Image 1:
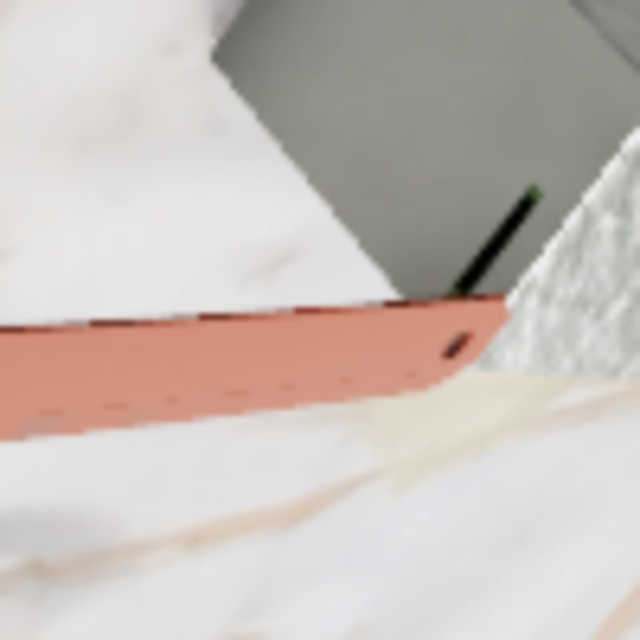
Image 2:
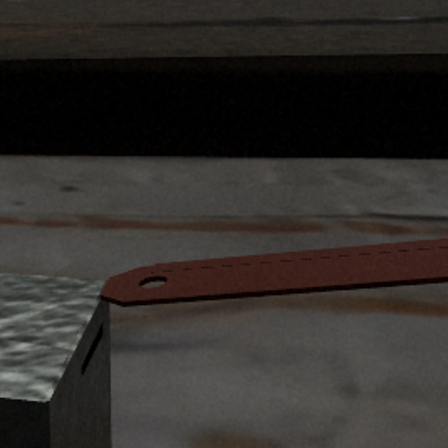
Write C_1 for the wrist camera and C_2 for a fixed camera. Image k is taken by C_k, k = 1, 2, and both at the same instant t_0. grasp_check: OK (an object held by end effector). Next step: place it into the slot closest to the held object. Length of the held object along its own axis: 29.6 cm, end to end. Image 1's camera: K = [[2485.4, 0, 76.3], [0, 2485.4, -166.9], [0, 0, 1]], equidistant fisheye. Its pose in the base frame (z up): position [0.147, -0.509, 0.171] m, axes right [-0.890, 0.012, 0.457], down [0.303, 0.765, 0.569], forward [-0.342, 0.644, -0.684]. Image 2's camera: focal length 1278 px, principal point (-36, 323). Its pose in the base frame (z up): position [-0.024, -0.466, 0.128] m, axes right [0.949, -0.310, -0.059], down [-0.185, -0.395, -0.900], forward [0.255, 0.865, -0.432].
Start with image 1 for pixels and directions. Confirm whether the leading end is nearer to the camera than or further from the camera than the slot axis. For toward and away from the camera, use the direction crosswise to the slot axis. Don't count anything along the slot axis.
nearer
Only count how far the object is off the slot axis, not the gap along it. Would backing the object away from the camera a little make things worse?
No
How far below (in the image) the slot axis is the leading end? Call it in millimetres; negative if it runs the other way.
+9.1
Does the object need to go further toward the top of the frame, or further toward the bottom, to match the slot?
Further toward the top
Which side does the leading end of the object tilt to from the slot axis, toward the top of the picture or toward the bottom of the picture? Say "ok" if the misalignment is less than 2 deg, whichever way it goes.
up
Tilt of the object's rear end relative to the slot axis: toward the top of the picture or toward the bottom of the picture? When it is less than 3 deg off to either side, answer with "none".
down
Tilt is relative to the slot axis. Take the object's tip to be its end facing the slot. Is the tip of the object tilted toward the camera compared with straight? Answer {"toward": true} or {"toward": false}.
{"toward": false}
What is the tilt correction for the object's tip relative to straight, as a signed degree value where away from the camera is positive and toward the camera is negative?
-9°
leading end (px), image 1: (490, 338)
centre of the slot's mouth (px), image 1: (493, 248)
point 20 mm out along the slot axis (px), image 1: (365, 231)
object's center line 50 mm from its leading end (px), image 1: (195, 367)
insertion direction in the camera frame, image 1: [0.73, 0.20, 0.65]
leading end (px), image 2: (105, 288)
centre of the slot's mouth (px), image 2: (92, 349)
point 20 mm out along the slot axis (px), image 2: (237, 362)
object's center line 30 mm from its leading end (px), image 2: (323, 270)
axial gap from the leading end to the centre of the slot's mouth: 0.5 mm
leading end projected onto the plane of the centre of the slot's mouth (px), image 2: (101, 288)
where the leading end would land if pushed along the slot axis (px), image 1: (493, 338)
